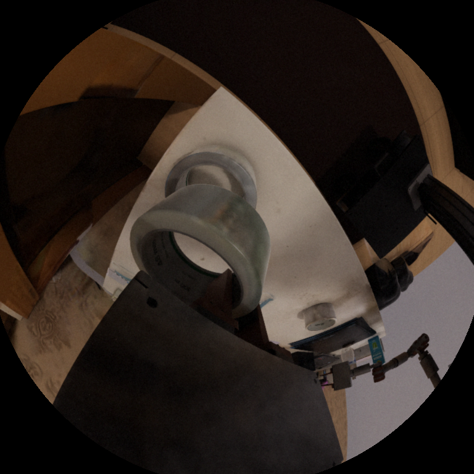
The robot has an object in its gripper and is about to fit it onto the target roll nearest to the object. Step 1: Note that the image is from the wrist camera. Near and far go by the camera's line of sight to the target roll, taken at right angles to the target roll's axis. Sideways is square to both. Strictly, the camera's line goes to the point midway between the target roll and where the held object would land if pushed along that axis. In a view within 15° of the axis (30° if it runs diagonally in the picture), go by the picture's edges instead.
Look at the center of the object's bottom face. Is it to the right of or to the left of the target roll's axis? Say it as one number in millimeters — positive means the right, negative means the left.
15.9
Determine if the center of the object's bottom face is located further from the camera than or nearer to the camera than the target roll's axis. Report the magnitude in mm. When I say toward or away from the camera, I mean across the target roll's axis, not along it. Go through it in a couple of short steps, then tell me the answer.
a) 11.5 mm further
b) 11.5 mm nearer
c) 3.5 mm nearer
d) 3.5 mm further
Leading end at (210, 241), target roll at (208, 200)
Gap along the axis ≈ 48.7 mm
Pushed straight on, it lands at (218, 213)
Its miss has a component of 9.0 px further from the camera
Scale that way ≈ 0.78 px/mm
Offset = 9.0 / 0.78 = 11.5 mm
Answer: a
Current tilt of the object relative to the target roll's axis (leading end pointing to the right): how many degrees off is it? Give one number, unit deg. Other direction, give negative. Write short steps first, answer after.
Leading end at (210, 241)
30 mm back along its center line: (195, 264)
If it were straight, that would be at (203, 266)
The difference has a component of 8.3 px to the left
At about 1.29 px/mm, that's 8.3 / 1.29 = 6.4 mm
Its tail end leans asin(6.4 / 30) = 12° that way, so its leading end points to the right
Answer: 12
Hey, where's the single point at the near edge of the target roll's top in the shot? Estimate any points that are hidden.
(224, 155)
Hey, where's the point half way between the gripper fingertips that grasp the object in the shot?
(232, 289)
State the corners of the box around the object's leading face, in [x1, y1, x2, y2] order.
[161, 183, 270, 282]
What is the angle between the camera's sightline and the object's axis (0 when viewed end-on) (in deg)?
44
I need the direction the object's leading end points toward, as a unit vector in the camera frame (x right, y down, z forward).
[0.27, -0.56, 0.78]
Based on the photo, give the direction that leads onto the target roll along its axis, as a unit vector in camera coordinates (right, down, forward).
[0.07, -0.63, 0.78]
